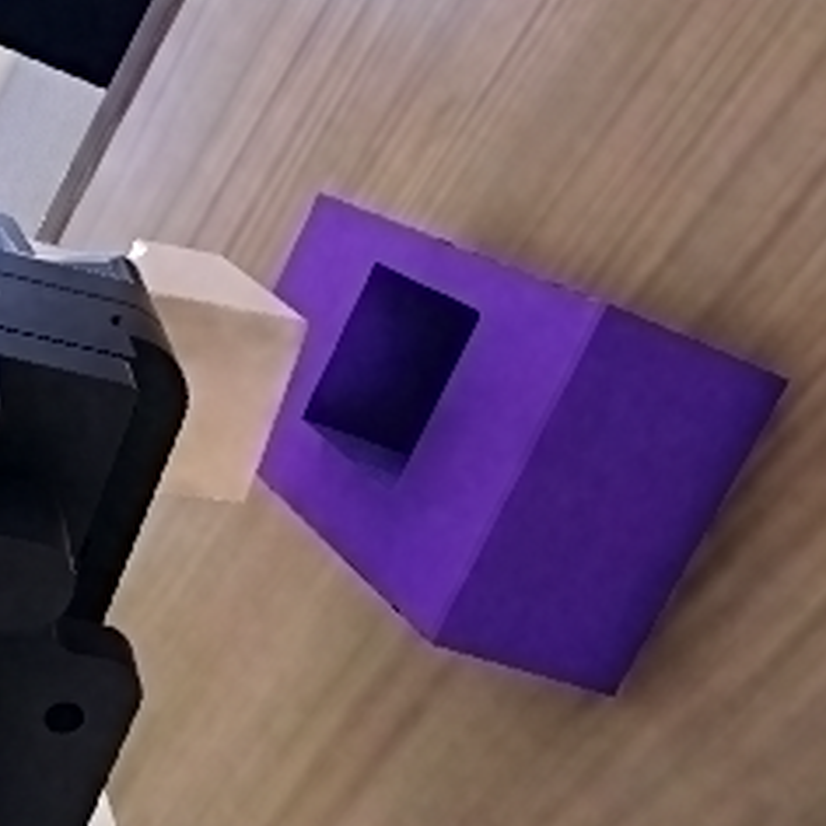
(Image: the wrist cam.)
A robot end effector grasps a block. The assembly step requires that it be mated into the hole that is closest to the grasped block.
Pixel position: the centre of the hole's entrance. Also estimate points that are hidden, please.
[383, 370]
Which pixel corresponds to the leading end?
[237, 374]
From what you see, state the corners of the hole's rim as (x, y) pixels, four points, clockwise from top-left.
[375, 261], [482, 311], [391, 493], [299, 420]
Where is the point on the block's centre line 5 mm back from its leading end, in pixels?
[209, 369]
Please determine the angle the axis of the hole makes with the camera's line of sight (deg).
54
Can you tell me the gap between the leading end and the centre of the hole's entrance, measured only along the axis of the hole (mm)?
27.3
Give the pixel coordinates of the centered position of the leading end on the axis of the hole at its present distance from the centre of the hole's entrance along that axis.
[244, 319]
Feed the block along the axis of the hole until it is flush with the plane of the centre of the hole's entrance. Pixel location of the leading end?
[378, 424]
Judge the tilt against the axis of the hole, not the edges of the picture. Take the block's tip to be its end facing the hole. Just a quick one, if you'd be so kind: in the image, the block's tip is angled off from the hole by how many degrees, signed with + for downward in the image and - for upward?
-8°
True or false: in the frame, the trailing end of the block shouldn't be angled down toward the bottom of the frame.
True
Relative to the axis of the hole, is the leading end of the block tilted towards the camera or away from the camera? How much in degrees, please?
2 degrees away
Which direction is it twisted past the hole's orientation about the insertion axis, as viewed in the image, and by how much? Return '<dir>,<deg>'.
clockwise,4
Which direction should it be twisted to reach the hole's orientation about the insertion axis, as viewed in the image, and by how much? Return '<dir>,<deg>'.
counterclockwise,4
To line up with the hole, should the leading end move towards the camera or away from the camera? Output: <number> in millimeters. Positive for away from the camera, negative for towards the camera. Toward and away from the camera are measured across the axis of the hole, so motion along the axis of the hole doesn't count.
+3.7
